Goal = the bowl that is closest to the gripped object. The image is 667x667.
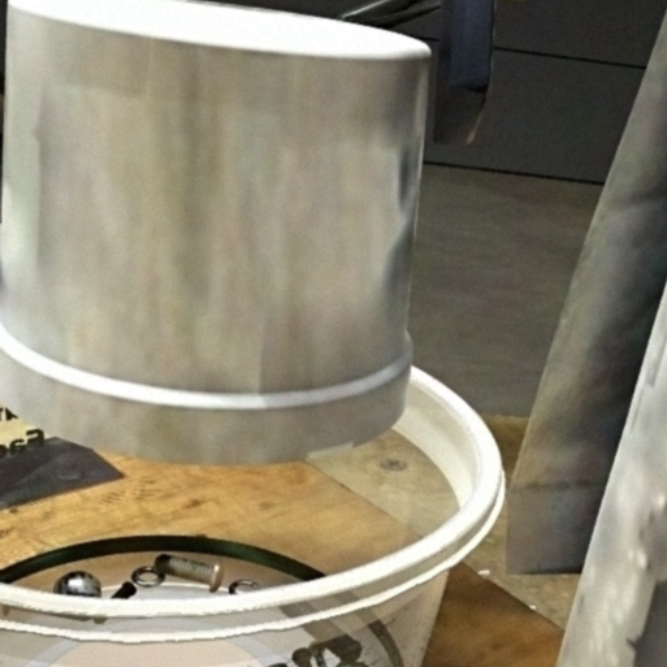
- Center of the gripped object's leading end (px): (205, 374)
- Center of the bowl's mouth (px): (173, 420)
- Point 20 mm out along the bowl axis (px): (179, 314)
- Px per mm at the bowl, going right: 5.8
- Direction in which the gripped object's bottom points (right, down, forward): [-0.13, 0.92, 0.36]
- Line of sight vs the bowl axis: 63°
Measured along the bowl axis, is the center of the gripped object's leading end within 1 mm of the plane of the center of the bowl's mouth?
No
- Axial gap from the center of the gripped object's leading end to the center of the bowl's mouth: 9 mm
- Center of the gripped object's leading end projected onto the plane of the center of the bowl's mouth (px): (202, 420)
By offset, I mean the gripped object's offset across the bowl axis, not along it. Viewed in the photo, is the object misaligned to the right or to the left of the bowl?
Right
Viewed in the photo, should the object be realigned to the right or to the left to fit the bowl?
Left
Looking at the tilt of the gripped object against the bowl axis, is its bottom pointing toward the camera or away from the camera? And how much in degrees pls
Toward, 2°
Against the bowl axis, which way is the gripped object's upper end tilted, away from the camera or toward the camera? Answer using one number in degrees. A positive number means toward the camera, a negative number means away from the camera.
-2
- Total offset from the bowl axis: 5 mm
